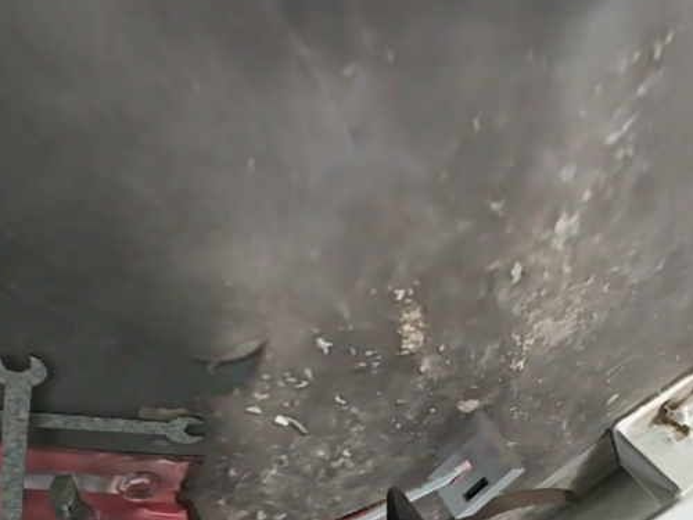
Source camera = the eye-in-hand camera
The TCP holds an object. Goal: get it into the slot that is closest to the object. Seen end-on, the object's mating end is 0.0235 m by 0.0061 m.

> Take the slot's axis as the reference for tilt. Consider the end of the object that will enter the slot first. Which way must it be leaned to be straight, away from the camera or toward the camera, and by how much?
Toward the camera, 7°
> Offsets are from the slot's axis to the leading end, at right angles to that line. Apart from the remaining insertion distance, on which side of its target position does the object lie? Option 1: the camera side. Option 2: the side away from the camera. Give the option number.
1
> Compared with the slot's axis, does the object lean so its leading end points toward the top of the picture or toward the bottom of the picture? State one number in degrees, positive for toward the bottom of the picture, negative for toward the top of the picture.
-8
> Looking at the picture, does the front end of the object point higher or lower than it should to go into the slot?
higher
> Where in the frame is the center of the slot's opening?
[475, 489]
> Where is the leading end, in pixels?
[462, 471]
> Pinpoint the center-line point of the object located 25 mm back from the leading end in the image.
[452, 475]
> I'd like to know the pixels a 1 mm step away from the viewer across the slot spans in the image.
1.0
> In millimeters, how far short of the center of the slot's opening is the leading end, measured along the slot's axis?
Unclear at this size: probably 7 to 42 mm. A closer look would settle it.
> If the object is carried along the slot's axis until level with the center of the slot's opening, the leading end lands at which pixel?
[478, 471]
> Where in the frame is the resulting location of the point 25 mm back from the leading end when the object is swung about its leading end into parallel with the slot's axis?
[448, 471]
